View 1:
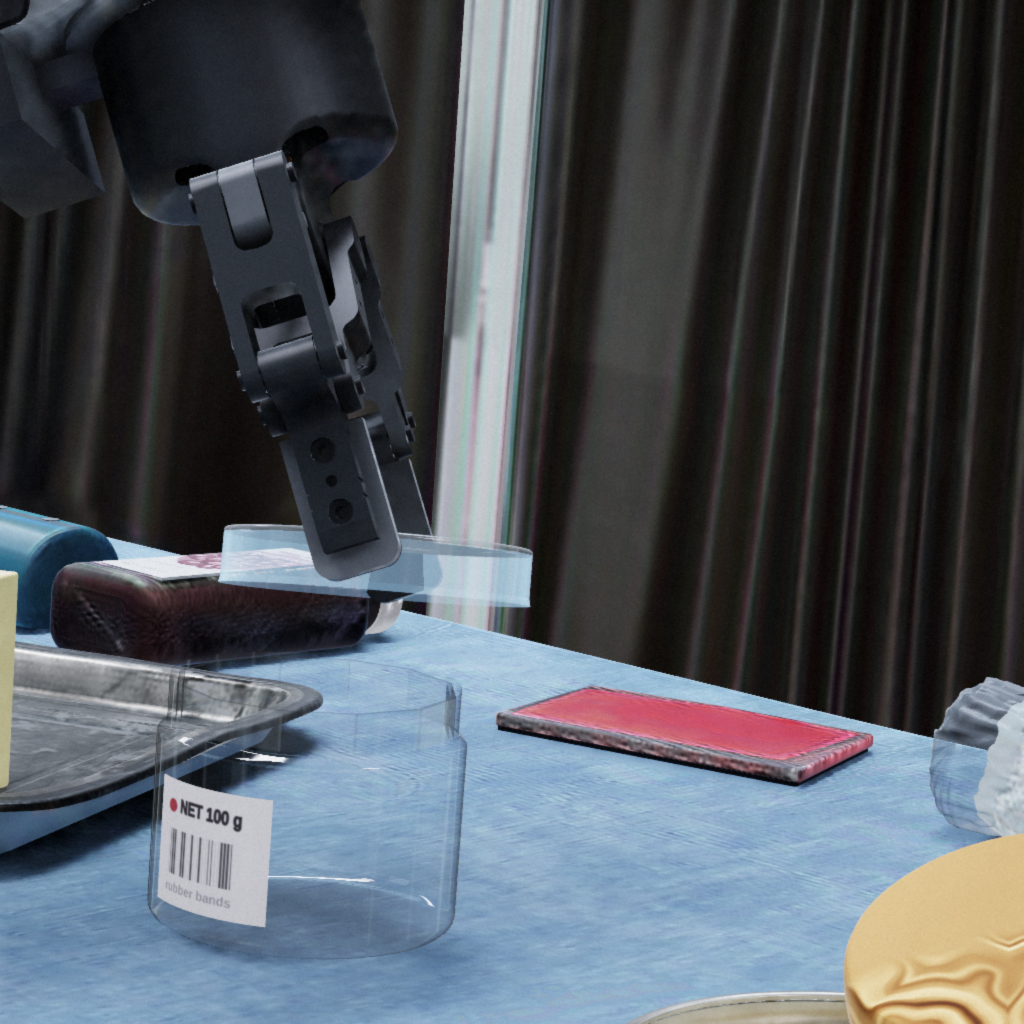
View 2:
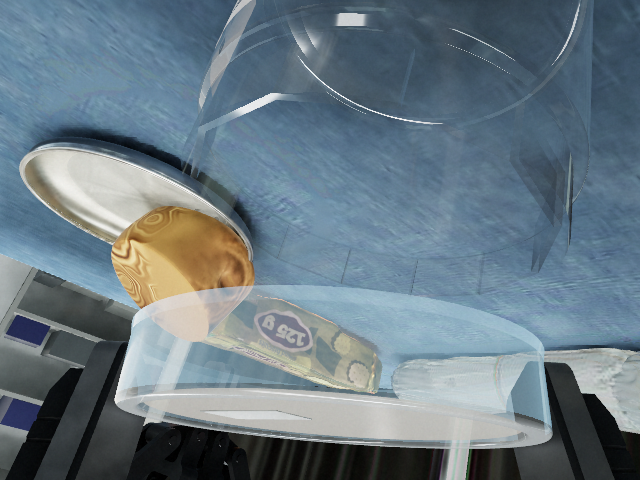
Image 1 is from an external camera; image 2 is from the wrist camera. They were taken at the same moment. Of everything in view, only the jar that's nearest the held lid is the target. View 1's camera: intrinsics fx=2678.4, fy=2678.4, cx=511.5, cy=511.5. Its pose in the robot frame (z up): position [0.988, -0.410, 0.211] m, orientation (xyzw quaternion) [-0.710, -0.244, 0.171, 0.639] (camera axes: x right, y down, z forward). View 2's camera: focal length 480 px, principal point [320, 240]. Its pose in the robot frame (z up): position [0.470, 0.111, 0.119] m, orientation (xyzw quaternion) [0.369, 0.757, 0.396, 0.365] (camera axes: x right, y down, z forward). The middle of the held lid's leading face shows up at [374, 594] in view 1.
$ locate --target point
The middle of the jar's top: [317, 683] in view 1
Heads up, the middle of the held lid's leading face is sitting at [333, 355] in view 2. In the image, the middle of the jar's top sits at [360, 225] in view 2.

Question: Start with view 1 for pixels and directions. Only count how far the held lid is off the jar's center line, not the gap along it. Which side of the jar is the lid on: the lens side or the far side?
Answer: the lens side

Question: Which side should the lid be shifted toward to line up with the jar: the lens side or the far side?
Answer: the far side

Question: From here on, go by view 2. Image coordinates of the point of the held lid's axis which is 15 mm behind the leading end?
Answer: [328, 429]

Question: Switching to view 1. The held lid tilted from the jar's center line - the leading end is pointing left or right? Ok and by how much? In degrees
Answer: Left, 1°

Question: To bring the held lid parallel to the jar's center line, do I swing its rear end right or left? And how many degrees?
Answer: Left, 1°

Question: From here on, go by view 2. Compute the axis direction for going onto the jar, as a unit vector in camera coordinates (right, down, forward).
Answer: [0.26, -0.87, 0.42]

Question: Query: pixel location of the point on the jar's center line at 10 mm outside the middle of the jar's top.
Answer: [349, 267]

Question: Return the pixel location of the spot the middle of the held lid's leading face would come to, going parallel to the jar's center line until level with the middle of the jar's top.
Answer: [359, 252]

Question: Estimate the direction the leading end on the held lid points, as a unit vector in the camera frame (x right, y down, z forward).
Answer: [0.07, -0.89, 0.44]

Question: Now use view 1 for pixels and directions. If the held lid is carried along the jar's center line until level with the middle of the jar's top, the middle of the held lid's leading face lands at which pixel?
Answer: [368, 687]

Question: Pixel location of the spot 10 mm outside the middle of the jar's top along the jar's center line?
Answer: [319, 646]

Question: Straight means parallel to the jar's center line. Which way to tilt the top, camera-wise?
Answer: Toward the camera.

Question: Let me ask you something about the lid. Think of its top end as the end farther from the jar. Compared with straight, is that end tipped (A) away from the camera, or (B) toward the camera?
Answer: A

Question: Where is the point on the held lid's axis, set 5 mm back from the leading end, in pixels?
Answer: [376, 575]

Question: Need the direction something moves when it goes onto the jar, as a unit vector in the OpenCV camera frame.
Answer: [-0.07, 0.99, 0.13]
